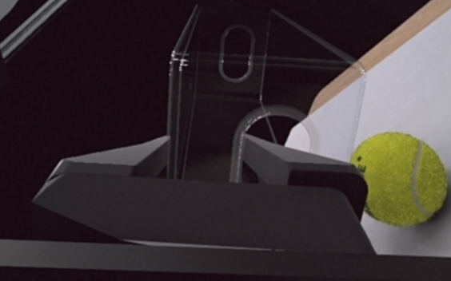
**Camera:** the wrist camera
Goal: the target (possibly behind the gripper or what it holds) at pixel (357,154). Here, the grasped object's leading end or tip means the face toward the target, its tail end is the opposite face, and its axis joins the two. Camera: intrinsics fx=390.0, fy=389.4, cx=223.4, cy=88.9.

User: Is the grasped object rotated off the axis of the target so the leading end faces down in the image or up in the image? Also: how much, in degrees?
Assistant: 27.8 degrees up
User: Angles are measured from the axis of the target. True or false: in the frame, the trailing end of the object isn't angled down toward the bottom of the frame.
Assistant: False
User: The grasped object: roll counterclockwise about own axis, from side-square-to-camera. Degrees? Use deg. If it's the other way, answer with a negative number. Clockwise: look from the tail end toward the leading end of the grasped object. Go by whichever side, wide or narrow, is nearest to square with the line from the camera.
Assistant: -16.2
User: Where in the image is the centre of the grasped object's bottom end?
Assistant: (288, 91)
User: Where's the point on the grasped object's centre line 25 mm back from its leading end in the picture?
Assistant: (253, 89)
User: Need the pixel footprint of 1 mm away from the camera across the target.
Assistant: 0.6
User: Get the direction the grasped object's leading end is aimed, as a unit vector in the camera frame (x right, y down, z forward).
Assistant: [1.00, 0.07, 0.05]
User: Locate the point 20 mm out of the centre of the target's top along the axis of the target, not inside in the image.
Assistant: (334, 139)
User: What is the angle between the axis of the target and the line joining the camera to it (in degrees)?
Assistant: 66.8
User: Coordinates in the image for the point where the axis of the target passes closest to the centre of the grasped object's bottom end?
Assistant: (280, 105)
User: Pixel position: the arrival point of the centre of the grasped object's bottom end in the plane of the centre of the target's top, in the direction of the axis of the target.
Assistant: (366, 141)
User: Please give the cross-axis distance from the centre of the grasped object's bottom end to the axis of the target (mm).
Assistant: 11.4
